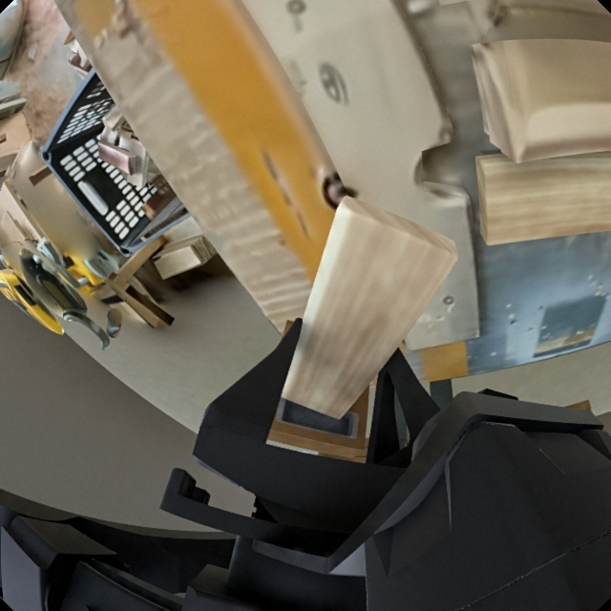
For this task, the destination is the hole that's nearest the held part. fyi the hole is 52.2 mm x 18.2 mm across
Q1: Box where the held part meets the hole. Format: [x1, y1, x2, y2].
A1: [110, 120, 460, 470]
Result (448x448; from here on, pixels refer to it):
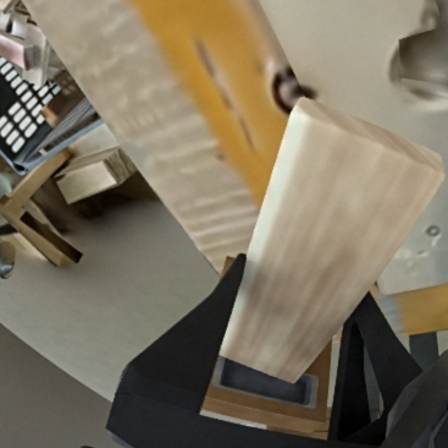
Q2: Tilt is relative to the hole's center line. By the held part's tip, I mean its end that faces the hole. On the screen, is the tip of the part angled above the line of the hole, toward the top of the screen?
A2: No
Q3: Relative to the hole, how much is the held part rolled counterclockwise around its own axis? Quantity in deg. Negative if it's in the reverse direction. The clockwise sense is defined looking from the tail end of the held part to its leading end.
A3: -9
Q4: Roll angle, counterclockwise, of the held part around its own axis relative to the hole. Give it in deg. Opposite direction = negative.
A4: -9
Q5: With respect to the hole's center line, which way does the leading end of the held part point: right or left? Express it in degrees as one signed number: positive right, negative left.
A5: 0
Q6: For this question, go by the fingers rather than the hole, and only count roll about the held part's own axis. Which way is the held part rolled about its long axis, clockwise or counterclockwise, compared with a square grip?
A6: Clockwise
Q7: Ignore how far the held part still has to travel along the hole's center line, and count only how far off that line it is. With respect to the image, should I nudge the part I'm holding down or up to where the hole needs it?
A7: down
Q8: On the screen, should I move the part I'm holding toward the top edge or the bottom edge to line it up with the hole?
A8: bottom
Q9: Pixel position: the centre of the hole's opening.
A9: (267,381)
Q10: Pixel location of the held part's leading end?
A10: (258,359)
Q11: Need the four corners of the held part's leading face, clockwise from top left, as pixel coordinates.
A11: (224,334), (300,364), (294,385), (215,354)
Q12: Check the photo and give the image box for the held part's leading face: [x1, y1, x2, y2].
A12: [215, 334, 300, 385]
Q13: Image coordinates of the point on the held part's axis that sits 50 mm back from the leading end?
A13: (282,315)
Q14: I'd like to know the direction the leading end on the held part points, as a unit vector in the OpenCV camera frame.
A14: [-0.21, 0.68, 0.71]
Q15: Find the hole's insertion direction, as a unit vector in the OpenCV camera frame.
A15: [-0.21, 0.65, 0.73]
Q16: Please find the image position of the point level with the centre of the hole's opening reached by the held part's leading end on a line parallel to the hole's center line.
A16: (258,360)
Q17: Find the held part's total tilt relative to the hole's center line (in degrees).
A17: 2°
